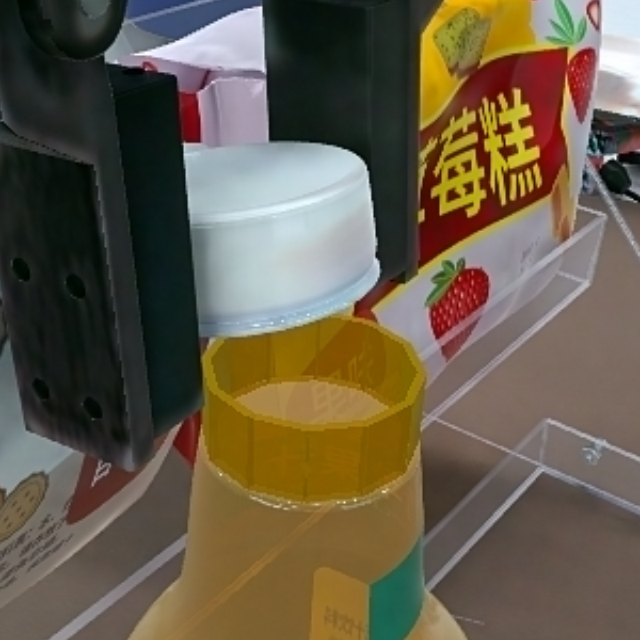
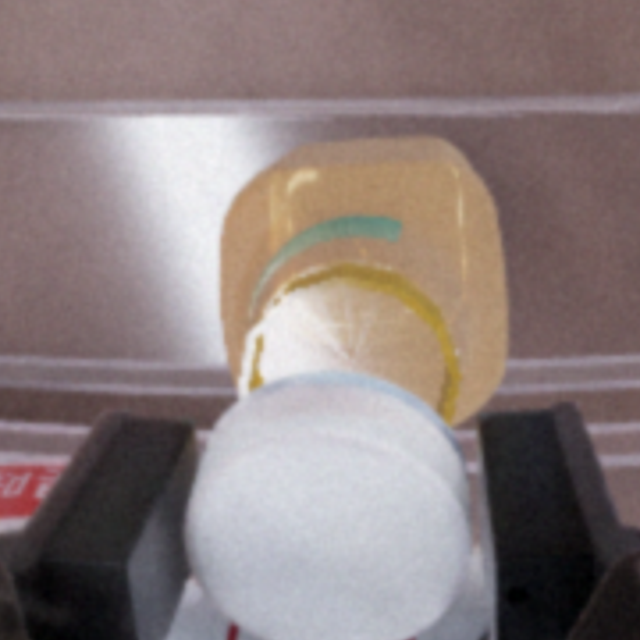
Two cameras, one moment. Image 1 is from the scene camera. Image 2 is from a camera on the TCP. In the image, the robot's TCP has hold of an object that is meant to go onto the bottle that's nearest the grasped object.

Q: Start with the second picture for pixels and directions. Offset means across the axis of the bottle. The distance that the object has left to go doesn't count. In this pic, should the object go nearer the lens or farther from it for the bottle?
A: Nearer
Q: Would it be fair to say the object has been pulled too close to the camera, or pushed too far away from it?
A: pushed
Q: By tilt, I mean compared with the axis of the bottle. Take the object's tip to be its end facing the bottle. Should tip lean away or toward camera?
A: away
